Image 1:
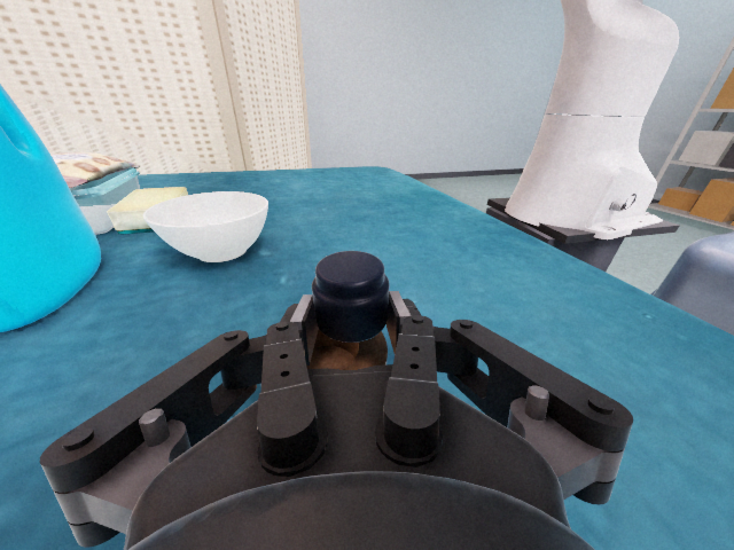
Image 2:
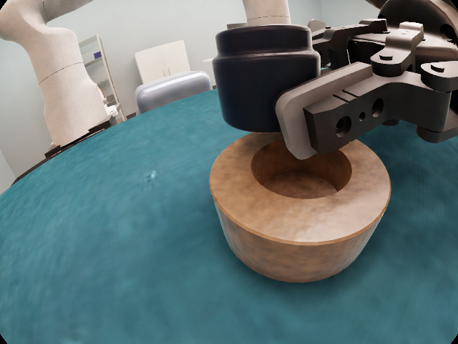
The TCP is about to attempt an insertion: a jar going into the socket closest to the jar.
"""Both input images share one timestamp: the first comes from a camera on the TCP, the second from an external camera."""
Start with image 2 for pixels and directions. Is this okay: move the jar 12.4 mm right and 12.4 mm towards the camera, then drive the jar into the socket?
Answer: Yes. It's already straight, so go ahead.
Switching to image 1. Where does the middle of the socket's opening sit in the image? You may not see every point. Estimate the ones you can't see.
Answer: (323, 346)
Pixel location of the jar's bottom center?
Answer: (352, 318)
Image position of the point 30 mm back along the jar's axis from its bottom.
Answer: (350, 273)
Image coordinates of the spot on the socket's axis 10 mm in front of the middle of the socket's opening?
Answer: (322, 333)
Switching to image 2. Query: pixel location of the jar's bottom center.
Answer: (270, 113)
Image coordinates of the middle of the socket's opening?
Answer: (301, 161)
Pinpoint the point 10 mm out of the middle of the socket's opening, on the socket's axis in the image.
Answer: (302, 139)
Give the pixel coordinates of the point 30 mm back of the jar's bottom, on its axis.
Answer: (263, 40)
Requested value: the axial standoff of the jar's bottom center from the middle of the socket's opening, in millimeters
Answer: 15.9 mm
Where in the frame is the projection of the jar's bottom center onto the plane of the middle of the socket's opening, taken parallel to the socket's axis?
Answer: (272, 146)
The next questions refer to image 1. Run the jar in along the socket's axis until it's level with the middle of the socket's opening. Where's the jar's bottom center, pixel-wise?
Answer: (352, 338)
